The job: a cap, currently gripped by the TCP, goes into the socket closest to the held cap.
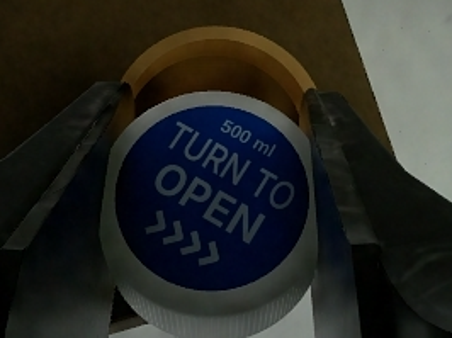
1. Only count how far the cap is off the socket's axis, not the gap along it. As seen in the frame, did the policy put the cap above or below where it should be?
Below
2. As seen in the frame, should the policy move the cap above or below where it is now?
Above
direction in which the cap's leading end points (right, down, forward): [0.00, 0.51, 0.86]
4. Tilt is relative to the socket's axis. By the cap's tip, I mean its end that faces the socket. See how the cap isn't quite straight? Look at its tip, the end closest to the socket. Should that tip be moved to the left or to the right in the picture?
Left
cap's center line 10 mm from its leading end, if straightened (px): (219, 218)
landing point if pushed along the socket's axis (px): (204, 249)
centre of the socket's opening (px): (218, 129)
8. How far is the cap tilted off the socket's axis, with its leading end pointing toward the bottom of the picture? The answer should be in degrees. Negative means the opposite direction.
9
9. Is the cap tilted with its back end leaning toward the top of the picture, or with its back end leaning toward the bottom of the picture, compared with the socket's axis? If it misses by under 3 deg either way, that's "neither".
up
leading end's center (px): (213, 230)
